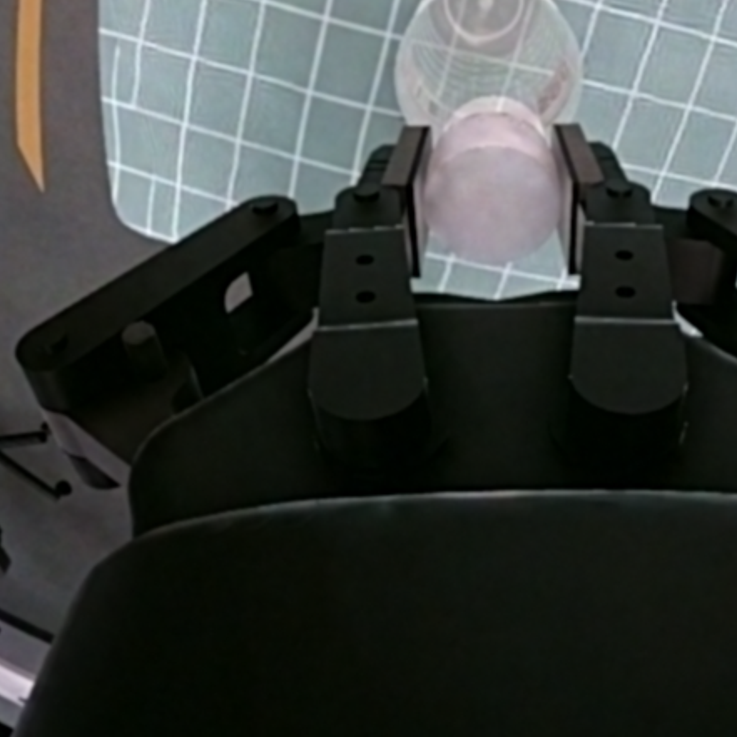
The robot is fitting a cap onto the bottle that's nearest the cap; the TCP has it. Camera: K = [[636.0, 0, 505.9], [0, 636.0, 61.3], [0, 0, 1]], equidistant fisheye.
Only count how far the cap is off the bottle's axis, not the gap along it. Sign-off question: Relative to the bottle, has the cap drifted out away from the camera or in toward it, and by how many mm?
Out away from the camera, 4.9 mm

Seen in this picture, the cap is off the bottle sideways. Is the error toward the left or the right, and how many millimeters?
Toward the left, 0.8 mm

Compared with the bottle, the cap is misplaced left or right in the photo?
Left

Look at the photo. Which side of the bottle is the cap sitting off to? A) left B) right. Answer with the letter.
A
